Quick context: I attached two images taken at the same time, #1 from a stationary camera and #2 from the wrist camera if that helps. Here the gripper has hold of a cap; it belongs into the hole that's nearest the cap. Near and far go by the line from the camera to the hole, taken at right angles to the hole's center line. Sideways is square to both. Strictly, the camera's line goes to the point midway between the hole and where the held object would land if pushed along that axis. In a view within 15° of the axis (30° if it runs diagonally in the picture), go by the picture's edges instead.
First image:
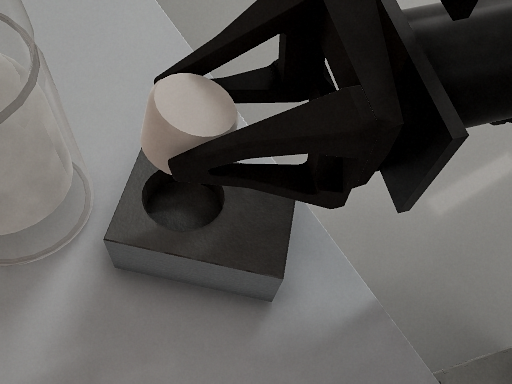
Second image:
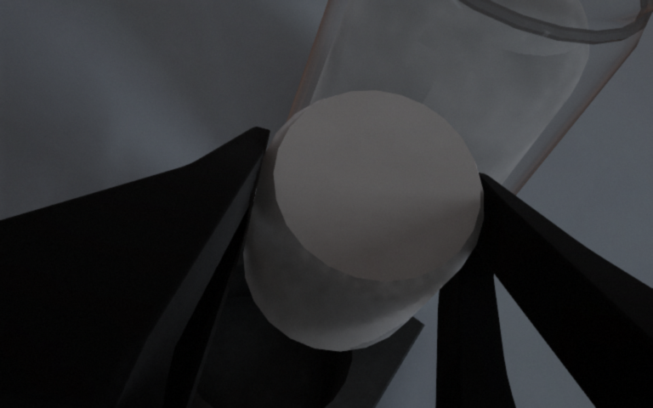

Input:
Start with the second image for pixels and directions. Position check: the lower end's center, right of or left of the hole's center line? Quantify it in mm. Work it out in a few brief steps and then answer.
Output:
Lower end at (338, 254), hole at (270, 337)
Gap along the axis ≈ 38.5 mm
Pushed straight in, it lands at (287, 345)
Its miss has a component of 19.2 px right
Scale that way ≈ 4.23 px/mm
Offset = 19.2 / 4.23 = 4.5 mm
Answer: right, 4.5 mm

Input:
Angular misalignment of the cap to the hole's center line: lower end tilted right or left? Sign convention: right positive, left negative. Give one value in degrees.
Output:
+1

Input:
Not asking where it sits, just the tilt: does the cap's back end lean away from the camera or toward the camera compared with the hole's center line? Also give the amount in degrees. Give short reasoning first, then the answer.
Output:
Lower end at (338, 254)
20 mm back along its center line: (364, 207)
If it were straight, that would be at (376, 188)
The difference has a component of 19.8 px toward the camera
At about 4.21 px/mm, that's 19.8 / 4.21 = 4.7 mm
Its back end leans asin(4.7 / 20) = 14° that way, so its lower end points away from the camera
Answer: toward, 14°
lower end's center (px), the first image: (182, 144)
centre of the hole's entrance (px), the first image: (183, 195)
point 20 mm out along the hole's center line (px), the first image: (182, 174)
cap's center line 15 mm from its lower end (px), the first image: (189, 124)
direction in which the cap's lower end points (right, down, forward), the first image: [-0.35, 0.47, 0.81]
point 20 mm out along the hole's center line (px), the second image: (292, 293)
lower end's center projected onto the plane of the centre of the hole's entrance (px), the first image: (183, 188)

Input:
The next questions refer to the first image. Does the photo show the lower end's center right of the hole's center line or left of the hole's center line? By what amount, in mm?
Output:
right, 0.3 mm

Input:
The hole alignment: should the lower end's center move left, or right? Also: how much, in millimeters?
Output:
left, 0.3 mm
